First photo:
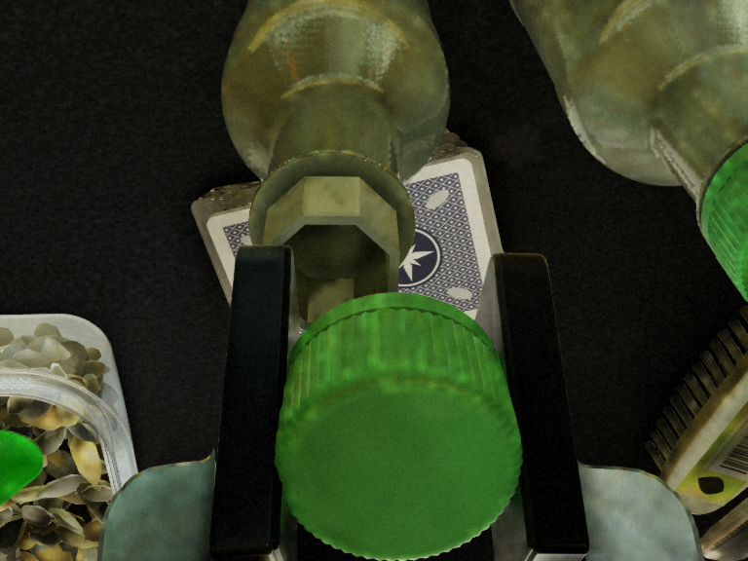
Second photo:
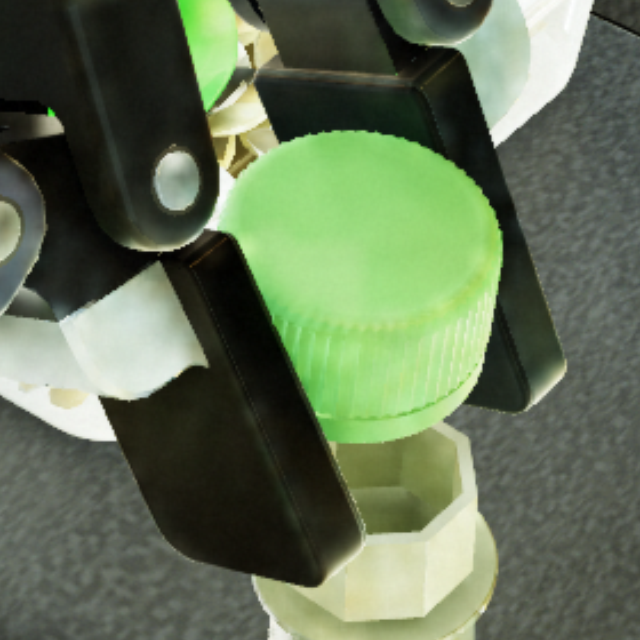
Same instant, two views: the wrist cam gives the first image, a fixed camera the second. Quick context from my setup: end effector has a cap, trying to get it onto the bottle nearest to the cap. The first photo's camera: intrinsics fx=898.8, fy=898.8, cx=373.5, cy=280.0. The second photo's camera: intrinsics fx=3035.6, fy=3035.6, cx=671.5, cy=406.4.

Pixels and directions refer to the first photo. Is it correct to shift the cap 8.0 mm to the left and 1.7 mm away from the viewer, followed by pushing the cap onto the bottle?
Not yet. Tilt the cap's rear end 5° away from the viewer, pivoting on its leading end. Then make that move, and guide it straight on.
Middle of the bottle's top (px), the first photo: (329, 275)
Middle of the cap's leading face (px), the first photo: (392, 387)
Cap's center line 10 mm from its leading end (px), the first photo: (396, 440)
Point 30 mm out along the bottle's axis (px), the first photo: (325, 416)
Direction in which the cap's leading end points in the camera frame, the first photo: [-0.03, -0.47, 0.88]
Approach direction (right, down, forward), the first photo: [-0.02, -0.55, 0.83]
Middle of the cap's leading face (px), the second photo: (347, 337)
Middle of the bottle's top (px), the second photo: (378, 471)
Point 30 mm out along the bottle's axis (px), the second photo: (386, 262)
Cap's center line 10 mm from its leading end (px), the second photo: (357, 267)
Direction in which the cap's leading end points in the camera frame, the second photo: [-0.17, 0.63, 0.75]
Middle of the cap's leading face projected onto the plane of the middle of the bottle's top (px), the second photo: (343, 524)
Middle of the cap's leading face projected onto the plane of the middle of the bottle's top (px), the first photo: (385, 265)
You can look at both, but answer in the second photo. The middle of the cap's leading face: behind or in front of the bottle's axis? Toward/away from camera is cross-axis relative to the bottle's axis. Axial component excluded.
In front
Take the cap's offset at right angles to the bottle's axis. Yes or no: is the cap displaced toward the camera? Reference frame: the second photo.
Yes
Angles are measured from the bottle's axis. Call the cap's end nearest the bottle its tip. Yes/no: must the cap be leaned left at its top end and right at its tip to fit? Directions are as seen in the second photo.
yes
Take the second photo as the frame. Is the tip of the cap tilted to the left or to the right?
The tip is tilted to the left.
